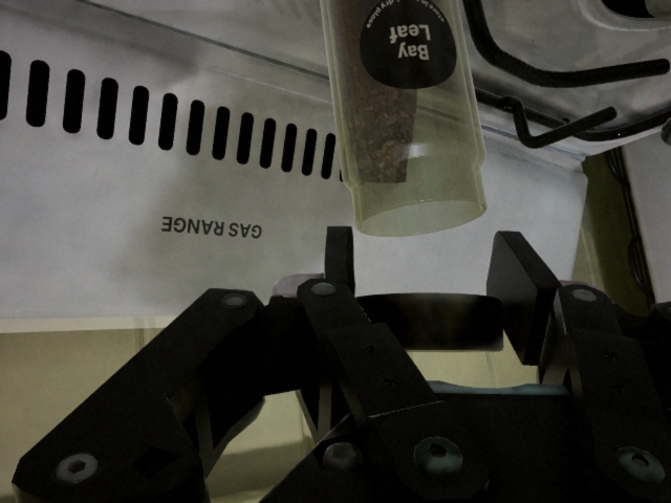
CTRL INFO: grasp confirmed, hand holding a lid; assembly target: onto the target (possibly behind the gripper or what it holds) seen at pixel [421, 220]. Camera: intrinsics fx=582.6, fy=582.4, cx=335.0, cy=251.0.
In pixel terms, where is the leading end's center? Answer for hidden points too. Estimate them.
[421, 300]
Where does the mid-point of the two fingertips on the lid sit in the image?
[417, 257]
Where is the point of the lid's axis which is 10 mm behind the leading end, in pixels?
[422, 336]
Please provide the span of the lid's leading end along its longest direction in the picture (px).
156 px
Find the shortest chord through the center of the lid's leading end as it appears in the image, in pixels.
15 px
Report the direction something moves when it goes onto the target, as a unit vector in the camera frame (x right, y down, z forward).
[-0.11, -0.97, 0.21]
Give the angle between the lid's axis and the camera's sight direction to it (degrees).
84 deg
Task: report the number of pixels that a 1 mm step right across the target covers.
3.5
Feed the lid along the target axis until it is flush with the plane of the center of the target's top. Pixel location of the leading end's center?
[410, 222]
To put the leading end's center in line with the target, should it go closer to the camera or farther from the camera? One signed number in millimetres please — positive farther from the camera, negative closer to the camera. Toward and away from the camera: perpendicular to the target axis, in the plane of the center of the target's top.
-0.3
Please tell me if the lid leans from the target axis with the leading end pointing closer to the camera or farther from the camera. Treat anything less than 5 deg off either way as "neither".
neither
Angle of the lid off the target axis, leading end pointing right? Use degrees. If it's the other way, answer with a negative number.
7
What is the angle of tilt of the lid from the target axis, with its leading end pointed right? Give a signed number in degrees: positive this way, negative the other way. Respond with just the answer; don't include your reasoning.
7
